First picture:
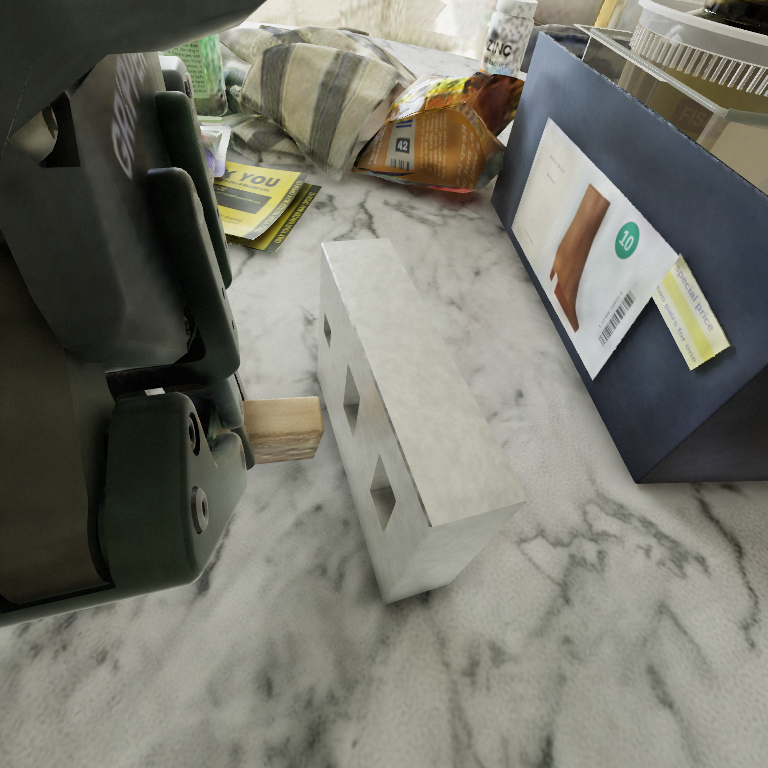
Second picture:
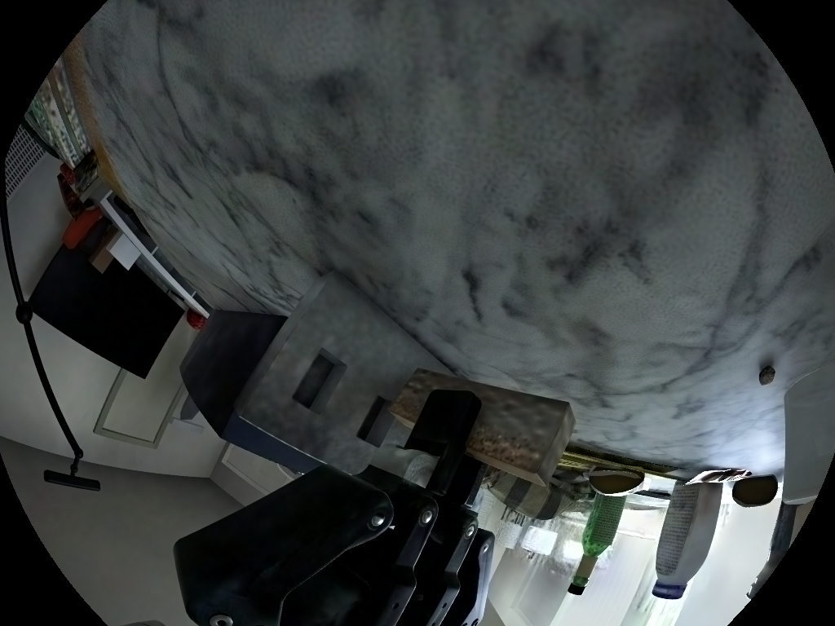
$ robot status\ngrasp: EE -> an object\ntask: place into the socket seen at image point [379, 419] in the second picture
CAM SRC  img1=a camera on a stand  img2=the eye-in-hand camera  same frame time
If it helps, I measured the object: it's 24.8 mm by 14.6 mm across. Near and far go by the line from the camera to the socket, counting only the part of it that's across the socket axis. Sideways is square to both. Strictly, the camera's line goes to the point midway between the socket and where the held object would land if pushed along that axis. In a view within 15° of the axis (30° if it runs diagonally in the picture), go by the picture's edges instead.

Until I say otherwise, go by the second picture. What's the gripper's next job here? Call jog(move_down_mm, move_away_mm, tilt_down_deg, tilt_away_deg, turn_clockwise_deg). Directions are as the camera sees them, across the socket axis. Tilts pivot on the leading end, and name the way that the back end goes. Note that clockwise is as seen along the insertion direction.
jog(14.5, -5.6, -7, -1, -8)
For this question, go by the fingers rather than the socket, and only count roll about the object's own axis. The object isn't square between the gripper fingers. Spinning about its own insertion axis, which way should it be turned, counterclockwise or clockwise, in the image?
counterclockwise
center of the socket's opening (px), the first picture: [350, 402]
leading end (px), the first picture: [316, 428]
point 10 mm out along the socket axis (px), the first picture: [323, 407]
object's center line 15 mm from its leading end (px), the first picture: [276, 431]
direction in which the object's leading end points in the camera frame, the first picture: [0.94, -0.04, 0.35]
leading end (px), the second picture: [410, 396]
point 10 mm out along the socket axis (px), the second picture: [391, 423]
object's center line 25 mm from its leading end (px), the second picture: [447, 410]
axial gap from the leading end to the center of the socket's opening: 11.6 mm
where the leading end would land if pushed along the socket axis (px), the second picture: [396, 393]
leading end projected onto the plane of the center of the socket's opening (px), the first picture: [346, 422]
